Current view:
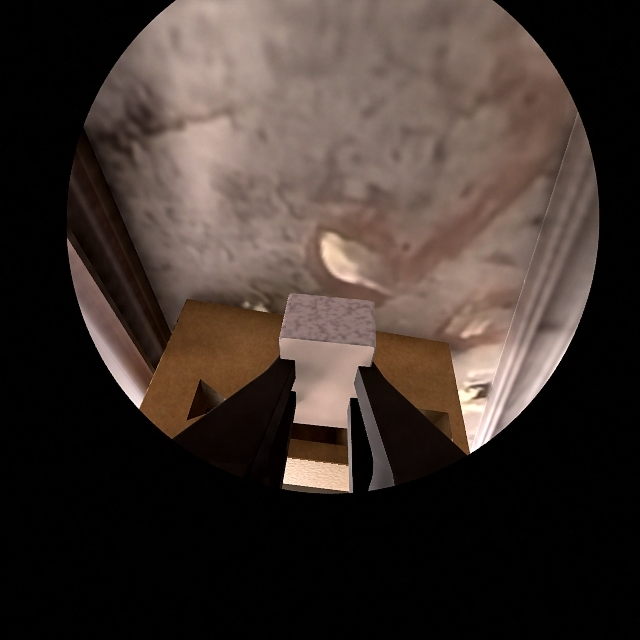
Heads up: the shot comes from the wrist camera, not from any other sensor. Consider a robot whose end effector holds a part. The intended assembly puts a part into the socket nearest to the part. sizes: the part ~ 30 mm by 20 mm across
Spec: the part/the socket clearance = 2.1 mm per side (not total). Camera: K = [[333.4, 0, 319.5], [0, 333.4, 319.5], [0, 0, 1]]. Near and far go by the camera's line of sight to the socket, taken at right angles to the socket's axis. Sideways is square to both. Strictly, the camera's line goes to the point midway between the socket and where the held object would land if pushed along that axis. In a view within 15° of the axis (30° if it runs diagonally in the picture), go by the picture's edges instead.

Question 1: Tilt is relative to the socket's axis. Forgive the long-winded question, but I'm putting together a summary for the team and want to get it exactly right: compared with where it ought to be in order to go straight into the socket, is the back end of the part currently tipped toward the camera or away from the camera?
Away
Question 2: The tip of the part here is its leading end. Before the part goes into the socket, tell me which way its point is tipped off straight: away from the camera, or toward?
Toward
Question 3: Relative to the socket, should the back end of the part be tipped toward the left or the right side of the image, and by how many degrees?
Toward the right side, 8.5 degrees
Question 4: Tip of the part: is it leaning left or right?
Right.
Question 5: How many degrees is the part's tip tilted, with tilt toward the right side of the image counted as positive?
8.5°
